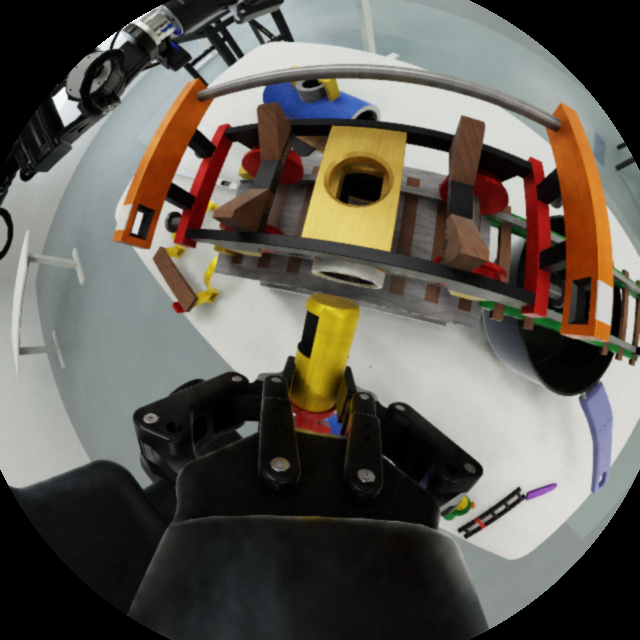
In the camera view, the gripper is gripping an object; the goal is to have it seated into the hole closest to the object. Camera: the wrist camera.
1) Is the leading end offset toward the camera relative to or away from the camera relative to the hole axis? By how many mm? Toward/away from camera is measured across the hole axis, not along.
Can't tell exactly from this view: probably between 2.0 mm toward and 18.0 mm away. A closer look or another angle would help.
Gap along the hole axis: 13.3 mm

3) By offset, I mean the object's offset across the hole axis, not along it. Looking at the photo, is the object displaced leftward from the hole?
Yes

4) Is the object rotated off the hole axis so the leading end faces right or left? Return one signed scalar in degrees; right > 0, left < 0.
1
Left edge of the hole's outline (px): (316, 272)

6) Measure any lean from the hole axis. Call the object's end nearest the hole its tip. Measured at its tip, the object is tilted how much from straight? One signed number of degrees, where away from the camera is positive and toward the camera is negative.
-15°
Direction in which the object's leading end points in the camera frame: [0.21, -0.92, -0.32]
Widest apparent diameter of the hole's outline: 62 px
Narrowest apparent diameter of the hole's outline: 8 px
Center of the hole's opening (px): (346, 279)
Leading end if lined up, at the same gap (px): (341, 302)
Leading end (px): (335, 300)
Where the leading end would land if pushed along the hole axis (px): (340, 278)
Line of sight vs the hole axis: 83°
